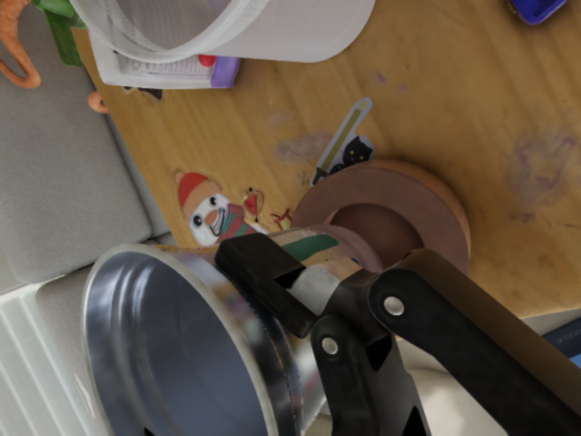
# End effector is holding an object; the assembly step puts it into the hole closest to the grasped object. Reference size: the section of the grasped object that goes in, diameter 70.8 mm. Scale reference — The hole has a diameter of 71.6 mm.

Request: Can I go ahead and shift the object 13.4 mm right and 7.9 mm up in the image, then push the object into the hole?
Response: No. Tilt the object's rear end 6.5 degrees right and 5.9 degrees down in the image, pivoting on its leading end. Then make that move, and guide it straight in.
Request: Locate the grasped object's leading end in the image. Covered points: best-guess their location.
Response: [334, 277]
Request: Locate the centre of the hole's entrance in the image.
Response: [367, 256]
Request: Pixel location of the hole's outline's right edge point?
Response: [426, 268]
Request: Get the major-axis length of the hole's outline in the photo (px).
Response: 115 px
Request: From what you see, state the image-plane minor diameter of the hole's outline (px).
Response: 99 px
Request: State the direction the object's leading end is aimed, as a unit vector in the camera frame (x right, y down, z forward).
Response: [0.57, -0.15, 0.81]
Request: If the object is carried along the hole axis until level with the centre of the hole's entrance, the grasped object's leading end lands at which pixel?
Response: [346, 263]
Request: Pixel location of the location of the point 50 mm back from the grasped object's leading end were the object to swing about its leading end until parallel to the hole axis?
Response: [298, 321]
